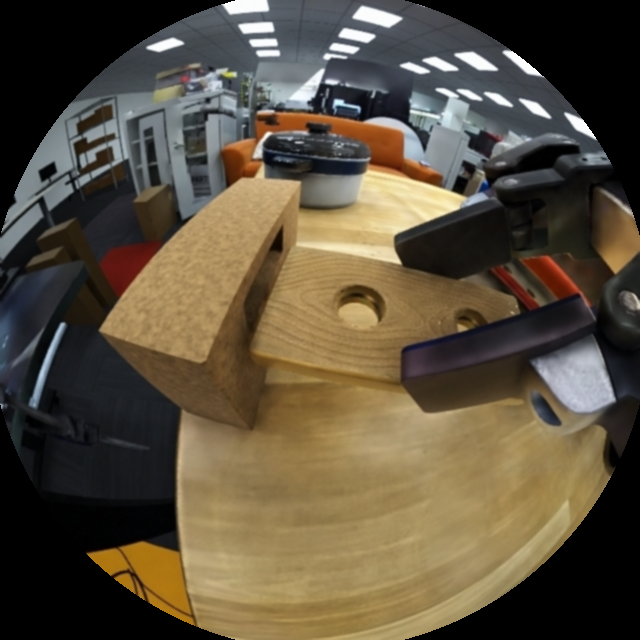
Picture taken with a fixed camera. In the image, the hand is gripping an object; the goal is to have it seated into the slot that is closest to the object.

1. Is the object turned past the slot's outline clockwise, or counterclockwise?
counterclockwise
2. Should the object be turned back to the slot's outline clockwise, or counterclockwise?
clockwise
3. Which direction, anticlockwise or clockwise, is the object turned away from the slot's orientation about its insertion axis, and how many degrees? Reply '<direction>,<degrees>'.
anticlockwise,9
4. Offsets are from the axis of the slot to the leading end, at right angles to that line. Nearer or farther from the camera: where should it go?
farther
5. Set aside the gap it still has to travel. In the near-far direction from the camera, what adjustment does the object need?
Move it farther from the camera.
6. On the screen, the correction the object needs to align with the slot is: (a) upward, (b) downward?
(a) upward
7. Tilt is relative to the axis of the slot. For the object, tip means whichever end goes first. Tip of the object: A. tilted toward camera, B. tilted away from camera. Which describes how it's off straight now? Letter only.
B
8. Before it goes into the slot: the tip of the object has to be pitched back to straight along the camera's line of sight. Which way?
Toward the lens
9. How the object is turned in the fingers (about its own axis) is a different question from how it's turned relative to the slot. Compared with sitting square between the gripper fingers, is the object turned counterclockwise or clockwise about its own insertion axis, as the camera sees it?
Counterclockwise
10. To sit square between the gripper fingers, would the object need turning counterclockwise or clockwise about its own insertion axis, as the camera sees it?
Clockwise
